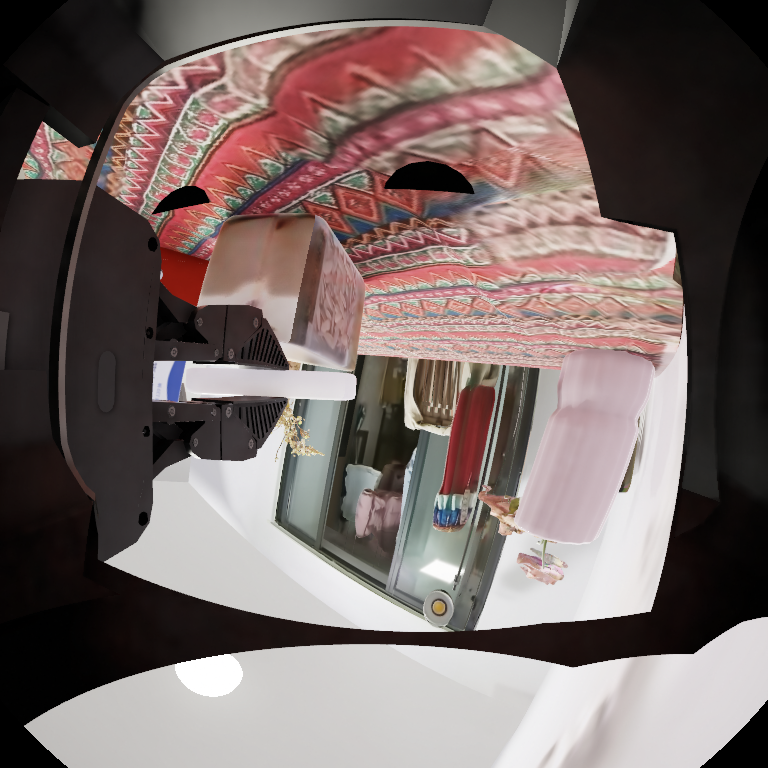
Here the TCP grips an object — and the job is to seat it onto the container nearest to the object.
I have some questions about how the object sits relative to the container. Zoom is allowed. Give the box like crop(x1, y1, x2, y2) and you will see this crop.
crop(120, 180, 490, 550)
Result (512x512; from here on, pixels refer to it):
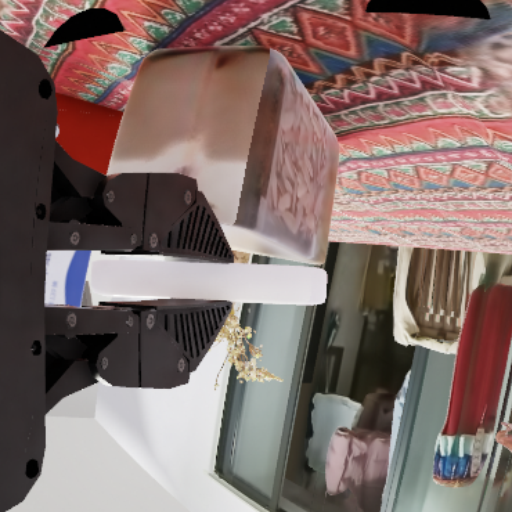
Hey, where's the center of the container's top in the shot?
(224, 238)
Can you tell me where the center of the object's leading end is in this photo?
(217, 268)
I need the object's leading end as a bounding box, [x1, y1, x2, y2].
[99, 257, 295, 275]
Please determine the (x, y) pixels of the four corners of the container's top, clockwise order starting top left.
(92, 202), (242, 224), (327, 267), (214, 247)
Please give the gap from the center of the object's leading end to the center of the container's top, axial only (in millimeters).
21 mm
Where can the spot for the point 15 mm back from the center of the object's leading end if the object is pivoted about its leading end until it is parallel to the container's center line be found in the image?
(212, 292)
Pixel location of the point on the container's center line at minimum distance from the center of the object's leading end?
(217, 269)
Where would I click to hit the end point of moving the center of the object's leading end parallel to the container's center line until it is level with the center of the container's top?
(224, 236)
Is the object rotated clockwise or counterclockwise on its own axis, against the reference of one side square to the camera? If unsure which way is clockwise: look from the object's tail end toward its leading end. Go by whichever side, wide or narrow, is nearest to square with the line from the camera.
counterclockwise
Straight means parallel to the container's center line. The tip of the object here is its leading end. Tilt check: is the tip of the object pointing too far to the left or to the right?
left
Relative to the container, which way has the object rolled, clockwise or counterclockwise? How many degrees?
clockwise, 17.3°
